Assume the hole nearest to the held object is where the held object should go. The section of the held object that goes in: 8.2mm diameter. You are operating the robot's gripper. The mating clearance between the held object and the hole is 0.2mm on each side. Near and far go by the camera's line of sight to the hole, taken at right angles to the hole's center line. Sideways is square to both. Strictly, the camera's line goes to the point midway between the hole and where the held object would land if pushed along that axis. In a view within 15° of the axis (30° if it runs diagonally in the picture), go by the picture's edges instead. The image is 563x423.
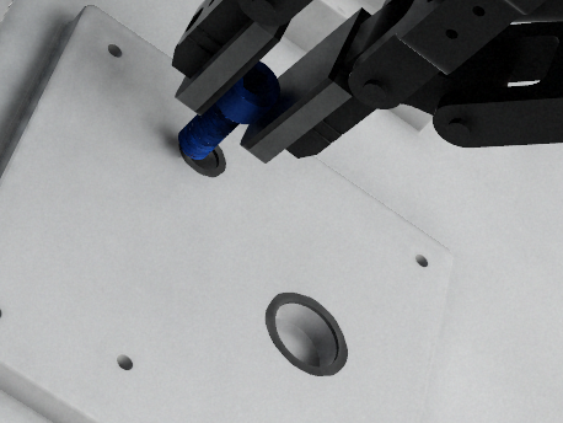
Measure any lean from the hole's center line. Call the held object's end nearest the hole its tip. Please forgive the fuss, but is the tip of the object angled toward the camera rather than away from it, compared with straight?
No

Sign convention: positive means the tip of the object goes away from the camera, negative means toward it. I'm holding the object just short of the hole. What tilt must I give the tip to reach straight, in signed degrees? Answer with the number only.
-8

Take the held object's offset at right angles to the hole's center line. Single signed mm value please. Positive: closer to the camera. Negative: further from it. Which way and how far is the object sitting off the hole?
5.2

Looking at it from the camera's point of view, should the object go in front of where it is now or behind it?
behind

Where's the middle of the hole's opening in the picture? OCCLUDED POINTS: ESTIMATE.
[203, 154]

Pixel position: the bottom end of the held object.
[192, 144]

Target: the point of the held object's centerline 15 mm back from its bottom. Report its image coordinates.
[226, 111]

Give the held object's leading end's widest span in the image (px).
36

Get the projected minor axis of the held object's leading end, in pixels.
26

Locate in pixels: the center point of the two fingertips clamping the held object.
[249, 87]

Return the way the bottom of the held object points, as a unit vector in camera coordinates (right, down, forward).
[-0.54, 0.48, 0.69]

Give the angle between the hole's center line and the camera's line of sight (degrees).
52

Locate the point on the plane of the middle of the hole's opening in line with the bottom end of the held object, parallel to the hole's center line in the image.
[182, 154]
